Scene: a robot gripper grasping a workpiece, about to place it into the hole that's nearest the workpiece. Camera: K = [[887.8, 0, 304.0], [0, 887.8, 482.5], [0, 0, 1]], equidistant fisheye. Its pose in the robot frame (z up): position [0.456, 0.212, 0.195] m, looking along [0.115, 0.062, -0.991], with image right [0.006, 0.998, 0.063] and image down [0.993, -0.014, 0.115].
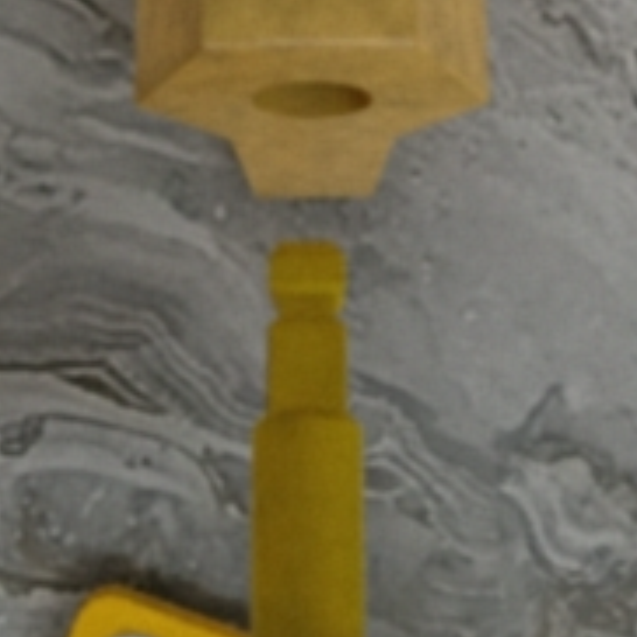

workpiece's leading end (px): (307, 251)
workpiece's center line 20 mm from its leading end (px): (307, 419)
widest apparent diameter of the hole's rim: 122 px
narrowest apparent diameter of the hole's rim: 37 px
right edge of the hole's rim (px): (372, 100)
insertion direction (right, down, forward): [-0.01, -0.99, -0.12]
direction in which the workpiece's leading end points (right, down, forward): [0.00, -0.99, 0.16]
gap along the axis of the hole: 19.5 mm
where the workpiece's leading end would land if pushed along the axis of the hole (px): (305, 90)

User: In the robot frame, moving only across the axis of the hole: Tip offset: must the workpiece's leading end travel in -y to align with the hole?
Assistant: no

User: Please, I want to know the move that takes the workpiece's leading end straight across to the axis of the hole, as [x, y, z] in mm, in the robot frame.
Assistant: [0.0, 1.0, -3.8]

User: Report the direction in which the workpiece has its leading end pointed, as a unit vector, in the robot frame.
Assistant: [-0.96, 0.02, -0.27]

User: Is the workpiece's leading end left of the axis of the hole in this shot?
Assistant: yes

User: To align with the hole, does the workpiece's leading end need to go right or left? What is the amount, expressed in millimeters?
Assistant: 0.7 mm right

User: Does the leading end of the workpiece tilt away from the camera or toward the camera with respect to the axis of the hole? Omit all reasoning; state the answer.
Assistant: away

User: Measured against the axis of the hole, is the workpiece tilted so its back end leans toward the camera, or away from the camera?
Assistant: toward
